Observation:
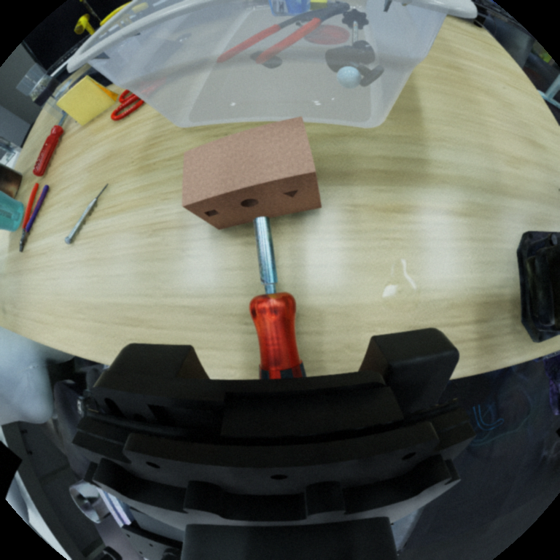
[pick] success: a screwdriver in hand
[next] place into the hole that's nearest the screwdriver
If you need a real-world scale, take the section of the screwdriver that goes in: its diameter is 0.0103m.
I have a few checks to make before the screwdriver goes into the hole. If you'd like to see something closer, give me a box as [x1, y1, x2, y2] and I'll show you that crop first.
[190, 170, 300, 280]
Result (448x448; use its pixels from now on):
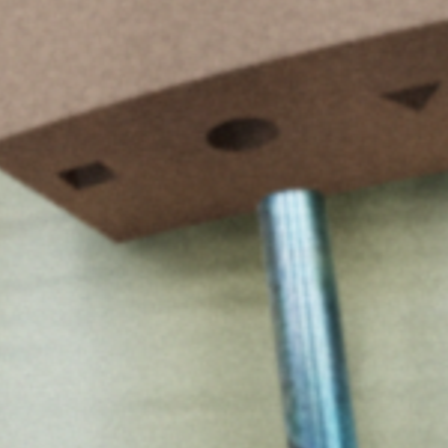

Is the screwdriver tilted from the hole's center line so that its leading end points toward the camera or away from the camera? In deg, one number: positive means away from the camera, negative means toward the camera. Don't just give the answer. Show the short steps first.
If it were straight, the screwdriver would be seen about 67° from end-on
It's seen about 73° from end-on
Its tail end leans 73 - 67 = 6° away from the camera, so its leading end points toward the camera
So: -6
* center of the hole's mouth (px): [242, 135]
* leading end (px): [291, 198]
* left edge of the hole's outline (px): [206, 139]
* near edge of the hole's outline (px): [240, 118]
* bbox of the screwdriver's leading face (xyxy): [257, 187, 325, 208]
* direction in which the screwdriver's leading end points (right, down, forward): [-0.13, -0.99, 0.03]
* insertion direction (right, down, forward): [-0.13, -0.98, 0.13]
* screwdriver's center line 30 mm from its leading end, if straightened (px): [314, 390]
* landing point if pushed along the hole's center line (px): [283, 129]
